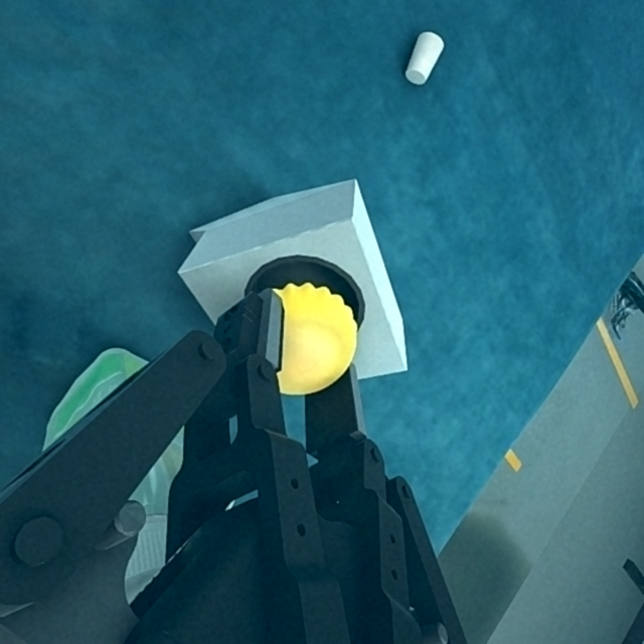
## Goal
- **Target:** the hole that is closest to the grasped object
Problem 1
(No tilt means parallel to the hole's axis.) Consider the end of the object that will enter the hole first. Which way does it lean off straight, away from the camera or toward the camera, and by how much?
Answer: Away from the camera, 11°

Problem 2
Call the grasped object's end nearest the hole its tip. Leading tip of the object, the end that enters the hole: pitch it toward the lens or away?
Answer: Toward the lens

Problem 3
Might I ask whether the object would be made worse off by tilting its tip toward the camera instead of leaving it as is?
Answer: No

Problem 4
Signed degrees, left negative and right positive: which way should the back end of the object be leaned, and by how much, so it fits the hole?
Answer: -15°

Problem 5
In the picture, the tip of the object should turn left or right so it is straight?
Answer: right

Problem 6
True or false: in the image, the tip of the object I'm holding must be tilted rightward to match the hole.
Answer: True

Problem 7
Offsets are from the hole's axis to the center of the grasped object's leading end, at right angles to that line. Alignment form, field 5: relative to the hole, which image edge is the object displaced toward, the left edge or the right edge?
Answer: Left edge

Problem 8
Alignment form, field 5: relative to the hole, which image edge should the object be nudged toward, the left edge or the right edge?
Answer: Right edge

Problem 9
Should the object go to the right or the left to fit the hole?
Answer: It should go to the right.
